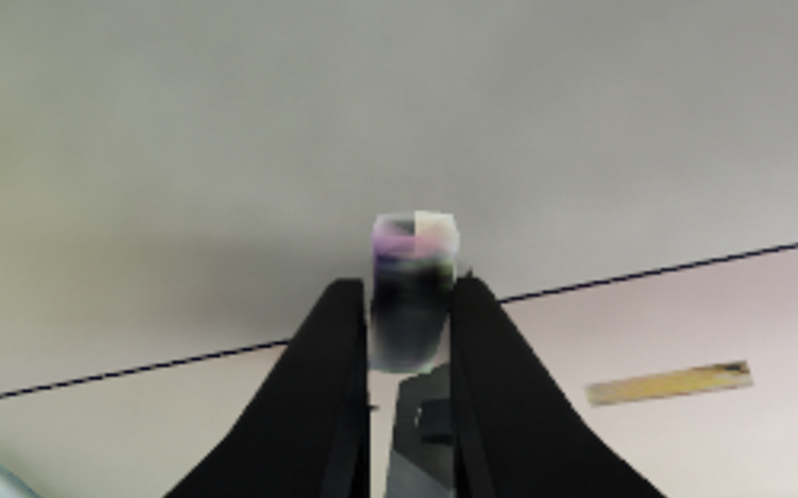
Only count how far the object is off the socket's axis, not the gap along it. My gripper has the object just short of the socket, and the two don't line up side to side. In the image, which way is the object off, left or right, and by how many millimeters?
Left, 7 mm
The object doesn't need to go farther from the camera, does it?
No, it doesn't.
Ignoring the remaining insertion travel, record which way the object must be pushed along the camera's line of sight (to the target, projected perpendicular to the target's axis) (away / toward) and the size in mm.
Toward, 4 mm
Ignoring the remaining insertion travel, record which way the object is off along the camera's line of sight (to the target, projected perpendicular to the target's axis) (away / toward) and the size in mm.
Away, 4 mm
